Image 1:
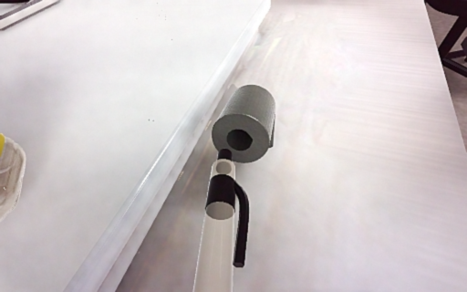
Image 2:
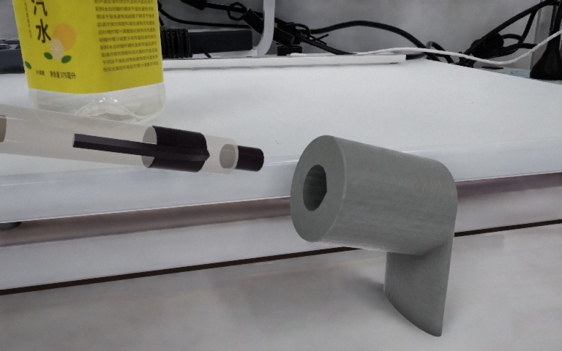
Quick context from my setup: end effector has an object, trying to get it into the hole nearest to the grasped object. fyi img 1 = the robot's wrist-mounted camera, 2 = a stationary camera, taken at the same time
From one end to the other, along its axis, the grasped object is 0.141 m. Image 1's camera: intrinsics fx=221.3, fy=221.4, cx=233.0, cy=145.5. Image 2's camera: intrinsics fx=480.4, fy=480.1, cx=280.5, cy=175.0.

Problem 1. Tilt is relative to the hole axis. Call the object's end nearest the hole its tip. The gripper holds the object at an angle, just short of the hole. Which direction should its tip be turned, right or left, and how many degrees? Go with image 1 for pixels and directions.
Right, 11 degrees
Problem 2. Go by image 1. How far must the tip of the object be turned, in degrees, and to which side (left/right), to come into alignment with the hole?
11 degrees, right
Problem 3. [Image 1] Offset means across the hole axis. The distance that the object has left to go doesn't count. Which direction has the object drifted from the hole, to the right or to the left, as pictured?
It has drifted to the left.
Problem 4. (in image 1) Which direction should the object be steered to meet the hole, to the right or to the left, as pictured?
It should be steered to the right.
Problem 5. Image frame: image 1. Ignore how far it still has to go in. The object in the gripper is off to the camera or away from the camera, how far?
To the camera, 3.4 mm.
